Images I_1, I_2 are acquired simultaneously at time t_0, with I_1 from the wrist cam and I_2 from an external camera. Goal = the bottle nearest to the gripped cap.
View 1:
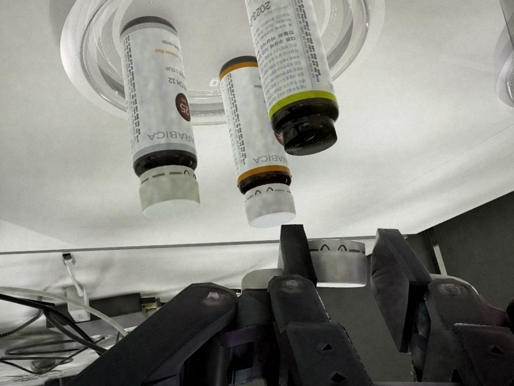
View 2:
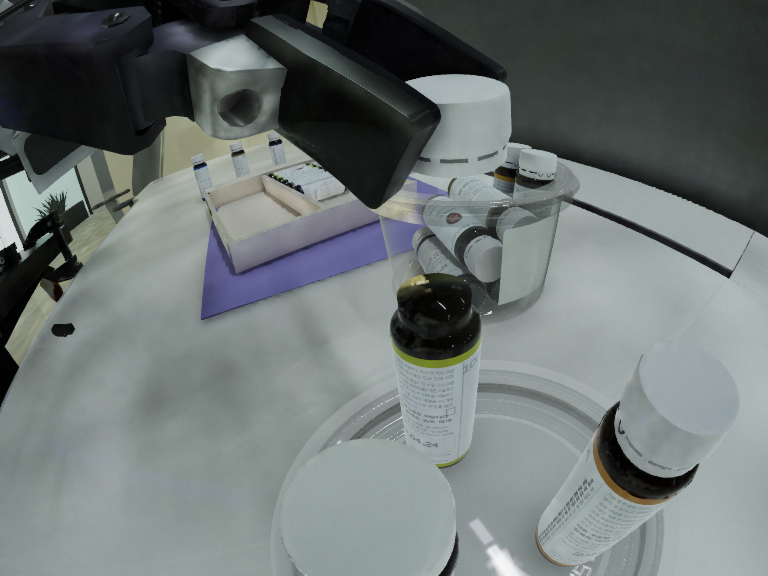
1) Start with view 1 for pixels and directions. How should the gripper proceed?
Tilt the gripped cap's rear end 13 degrees to the right and 4 degrees nearer to the camera, pivoting on its leading end. Move the gripped cap 0.6 cm nearer to the camera. Then push it straight on.
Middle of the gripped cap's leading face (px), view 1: [332, 243]
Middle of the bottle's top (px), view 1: [310, 144]
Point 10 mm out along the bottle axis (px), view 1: [317, 171]
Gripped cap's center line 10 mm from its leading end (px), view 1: [332, 274]
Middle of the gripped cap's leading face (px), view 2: [453, 153]
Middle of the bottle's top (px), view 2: [434, 292]
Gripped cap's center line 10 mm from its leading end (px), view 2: [449, 104]
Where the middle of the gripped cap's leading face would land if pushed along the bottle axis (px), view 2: [457, 297]
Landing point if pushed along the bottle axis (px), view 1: [311, 151]
